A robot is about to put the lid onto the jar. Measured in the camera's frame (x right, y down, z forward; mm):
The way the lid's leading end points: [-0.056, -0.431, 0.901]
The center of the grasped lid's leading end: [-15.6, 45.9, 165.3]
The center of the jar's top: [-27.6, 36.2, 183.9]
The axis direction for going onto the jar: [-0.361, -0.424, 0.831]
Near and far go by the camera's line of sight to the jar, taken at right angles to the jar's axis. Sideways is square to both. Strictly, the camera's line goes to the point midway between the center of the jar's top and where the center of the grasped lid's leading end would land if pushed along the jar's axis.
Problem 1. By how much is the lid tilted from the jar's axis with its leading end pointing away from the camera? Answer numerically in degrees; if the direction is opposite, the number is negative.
6.0
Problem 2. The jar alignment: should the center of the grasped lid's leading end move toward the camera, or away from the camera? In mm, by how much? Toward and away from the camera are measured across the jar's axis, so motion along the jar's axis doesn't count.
toward, 1 mm
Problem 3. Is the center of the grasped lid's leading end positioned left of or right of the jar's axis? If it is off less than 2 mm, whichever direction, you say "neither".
right
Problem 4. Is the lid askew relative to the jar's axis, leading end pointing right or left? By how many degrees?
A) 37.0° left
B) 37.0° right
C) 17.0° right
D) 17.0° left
C
